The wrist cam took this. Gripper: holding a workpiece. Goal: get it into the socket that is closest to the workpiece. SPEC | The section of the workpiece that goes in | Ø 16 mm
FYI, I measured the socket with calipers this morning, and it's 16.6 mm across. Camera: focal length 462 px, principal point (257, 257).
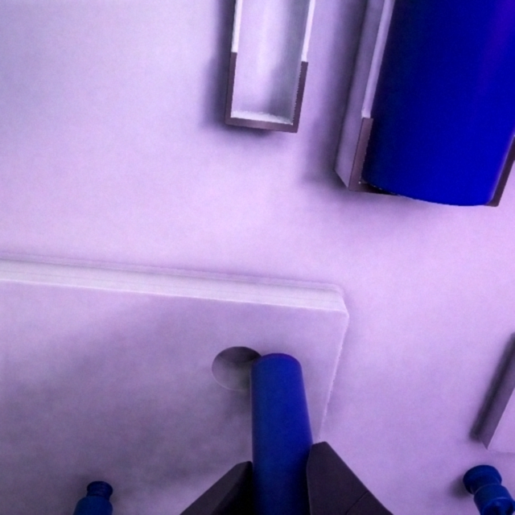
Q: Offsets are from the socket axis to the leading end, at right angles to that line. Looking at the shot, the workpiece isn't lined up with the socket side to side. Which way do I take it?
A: Left

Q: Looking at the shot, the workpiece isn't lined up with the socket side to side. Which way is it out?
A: Right

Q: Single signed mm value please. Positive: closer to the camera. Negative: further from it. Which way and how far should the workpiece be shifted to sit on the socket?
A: -1.1

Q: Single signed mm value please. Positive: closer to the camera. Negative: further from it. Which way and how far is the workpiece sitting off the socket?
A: 1.1

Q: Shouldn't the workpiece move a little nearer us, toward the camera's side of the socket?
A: No

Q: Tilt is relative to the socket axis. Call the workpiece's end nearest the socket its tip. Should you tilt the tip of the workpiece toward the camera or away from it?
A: away

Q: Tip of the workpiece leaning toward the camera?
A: Yes

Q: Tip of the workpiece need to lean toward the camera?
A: No
